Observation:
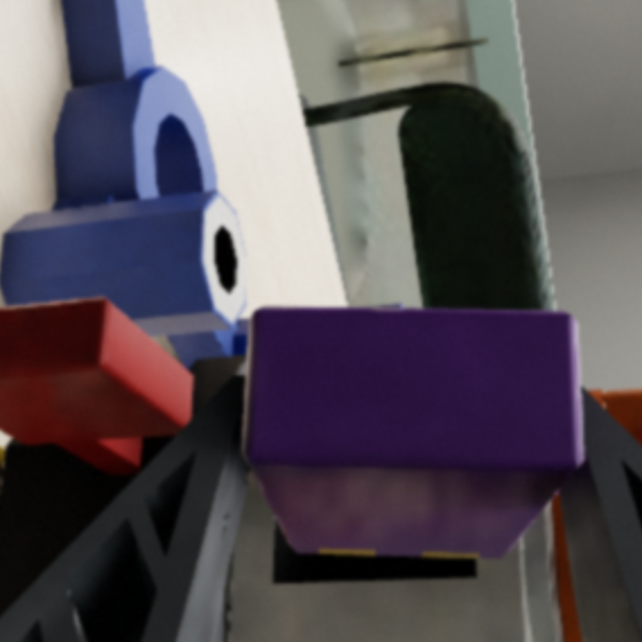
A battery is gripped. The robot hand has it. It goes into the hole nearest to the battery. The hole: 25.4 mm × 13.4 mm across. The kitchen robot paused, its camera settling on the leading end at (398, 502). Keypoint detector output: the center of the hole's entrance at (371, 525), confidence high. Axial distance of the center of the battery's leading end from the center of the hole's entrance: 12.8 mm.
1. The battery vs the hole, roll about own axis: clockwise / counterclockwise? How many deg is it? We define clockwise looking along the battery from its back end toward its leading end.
clockwise, 2 deg
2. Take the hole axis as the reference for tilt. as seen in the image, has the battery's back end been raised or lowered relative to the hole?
it's been lowered.
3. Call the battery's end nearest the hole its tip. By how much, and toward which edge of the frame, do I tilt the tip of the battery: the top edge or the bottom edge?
3° toward the bottom edge
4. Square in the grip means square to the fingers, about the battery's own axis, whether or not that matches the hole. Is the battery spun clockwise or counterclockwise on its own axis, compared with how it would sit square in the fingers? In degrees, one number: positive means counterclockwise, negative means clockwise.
0
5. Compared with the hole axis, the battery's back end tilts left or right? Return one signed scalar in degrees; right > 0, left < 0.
13
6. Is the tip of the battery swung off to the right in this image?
No.
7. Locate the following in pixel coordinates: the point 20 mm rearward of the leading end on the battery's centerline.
(402, 465)
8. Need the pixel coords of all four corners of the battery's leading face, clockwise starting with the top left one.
(293, 446), (506, 451), (509, 560), (288, 553)
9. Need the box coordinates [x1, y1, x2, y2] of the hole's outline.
[271, 466, 478, 584]
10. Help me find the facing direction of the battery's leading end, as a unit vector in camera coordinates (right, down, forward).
[0.05, 0.34, 0.94]
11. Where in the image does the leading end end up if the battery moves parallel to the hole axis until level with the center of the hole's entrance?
(421, 525)
